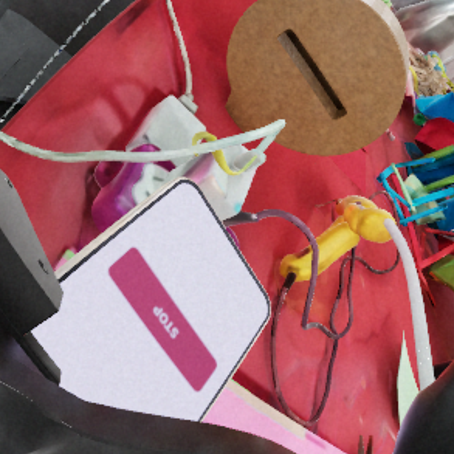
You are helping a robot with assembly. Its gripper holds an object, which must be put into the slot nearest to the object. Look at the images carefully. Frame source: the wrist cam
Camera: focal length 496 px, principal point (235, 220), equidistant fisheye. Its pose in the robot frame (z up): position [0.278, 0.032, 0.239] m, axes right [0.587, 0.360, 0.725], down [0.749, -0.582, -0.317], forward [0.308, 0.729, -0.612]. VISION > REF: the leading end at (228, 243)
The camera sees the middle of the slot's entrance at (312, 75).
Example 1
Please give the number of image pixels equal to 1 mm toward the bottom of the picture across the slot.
1.2

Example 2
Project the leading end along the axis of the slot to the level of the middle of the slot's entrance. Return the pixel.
(324, 83)

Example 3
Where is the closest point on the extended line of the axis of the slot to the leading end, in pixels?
(208, 230)

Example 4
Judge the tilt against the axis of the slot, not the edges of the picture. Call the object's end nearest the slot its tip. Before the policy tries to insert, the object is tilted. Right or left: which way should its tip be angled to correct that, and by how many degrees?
Left, 5 degrees

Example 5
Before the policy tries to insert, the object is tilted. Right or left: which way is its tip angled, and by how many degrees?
Right, 5 degrees

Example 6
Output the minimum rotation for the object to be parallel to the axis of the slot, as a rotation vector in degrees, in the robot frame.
[0, 0, 8]

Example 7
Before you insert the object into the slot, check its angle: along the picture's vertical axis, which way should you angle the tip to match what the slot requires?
Up

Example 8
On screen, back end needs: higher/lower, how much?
Lower, 6°

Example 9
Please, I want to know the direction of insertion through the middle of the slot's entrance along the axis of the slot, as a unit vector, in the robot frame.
[0.00, 1.00, 0.00]

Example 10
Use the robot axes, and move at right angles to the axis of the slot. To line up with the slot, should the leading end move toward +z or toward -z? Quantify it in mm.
-z, 4 mm

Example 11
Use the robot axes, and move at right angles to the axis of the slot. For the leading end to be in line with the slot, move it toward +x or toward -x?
-x

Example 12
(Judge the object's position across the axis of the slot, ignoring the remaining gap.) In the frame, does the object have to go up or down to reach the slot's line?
It has to go up in the frame.

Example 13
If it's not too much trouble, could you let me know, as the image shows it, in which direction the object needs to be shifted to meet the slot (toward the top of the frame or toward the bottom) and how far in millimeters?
Toward the top of the frame, 5 mm

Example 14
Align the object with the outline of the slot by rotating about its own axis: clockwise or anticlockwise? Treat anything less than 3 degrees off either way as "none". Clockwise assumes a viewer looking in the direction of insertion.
none

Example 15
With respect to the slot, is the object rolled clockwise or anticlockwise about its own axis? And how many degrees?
Clockwise, 1 degree
